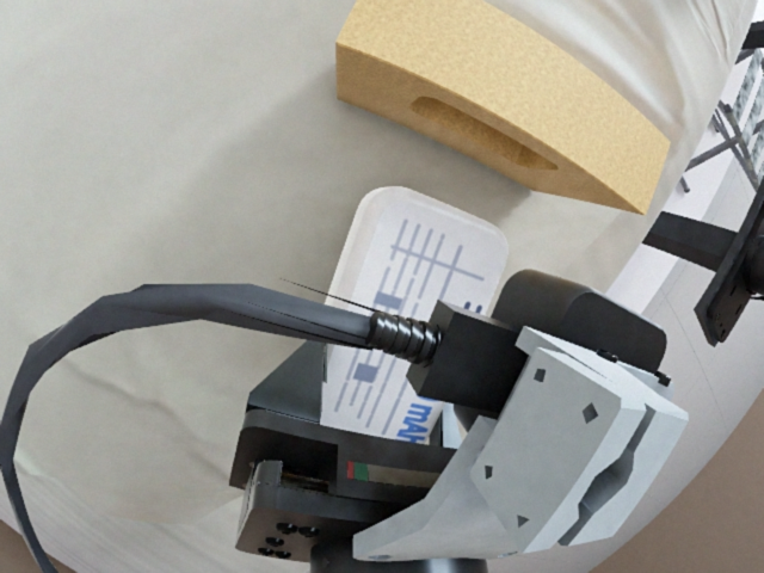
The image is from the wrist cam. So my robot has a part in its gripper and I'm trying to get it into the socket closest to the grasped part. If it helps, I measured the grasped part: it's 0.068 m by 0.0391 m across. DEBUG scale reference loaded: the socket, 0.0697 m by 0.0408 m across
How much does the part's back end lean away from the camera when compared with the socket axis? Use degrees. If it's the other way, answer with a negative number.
-5
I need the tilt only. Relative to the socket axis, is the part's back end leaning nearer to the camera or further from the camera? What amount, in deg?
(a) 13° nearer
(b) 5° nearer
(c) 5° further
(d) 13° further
b
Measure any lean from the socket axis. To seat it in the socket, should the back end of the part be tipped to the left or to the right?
left
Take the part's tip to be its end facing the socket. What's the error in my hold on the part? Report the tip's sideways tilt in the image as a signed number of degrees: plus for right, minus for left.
-3°
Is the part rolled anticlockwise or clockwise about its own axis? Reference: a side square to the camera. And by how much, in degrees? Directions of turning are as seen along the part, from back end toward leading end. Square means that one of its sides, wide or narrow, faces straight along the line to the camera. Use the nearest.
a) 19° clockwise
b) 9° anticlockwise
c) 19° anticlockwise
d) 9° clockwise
a
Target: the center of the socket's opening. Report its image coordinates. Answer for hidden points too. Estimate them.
(482, 135)
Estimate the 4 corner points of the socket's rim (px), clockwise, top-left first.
(404, 108), (423, 92), (565, 171), (522, 167)
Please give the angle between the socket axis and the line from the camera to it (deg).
77°
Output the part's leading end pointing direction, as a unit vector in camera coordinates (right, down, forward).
[0.34, -0.92, -0.17]
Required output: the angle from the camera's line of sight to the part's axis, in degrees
85°
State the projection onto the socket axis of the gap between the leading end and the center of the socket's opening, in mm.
37 mm
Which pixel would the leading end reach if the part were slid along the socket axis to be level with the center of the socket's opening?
(473, 131)
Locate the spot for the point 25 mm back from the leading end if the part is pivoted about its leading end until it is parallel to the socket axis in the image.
(420, 254)
